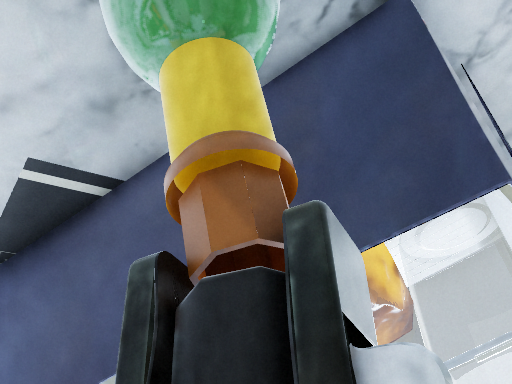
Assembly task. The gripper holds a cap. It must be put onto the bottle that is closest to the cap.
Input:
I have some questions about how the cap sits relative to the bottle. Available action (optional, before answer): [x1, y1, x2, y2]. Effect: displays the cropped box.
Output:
[160, 164, 380, 384]
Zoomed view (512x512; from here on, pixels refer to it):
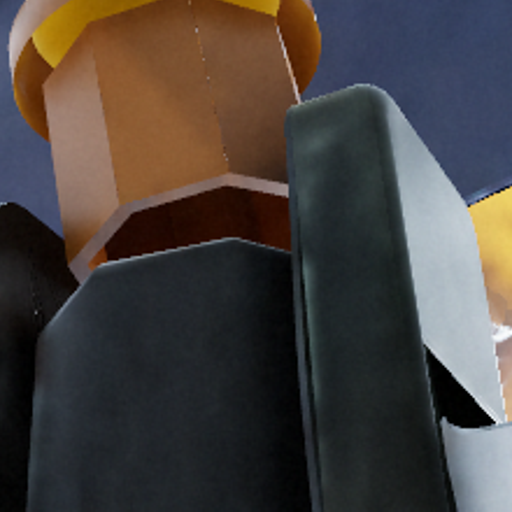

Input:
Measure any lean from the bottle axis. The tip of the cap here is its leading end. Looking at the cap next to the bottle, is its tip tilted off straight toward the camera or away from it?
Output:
Its tip is tilted off away from the camera.

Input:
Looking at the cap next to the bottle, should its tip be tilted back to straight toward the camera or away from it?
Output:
Its tip should be tilted back toward the camera.

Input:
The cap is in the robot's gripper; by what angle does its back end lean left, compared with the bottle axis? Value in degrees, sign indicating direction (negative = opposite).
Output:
8.4
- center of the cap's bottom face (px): [216, 324]
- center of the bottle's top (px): [208, 255]
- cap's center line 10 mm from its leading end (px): [221, 448]
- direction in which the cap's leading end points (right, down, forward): [-0.04, -0.77, 0.64]
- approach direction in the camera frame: [-0.19, -0.77, 0.62]
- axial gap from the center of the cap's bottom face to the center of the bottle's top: 6.2 mm
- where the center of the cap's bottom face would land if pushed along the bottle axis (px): [202, 255]
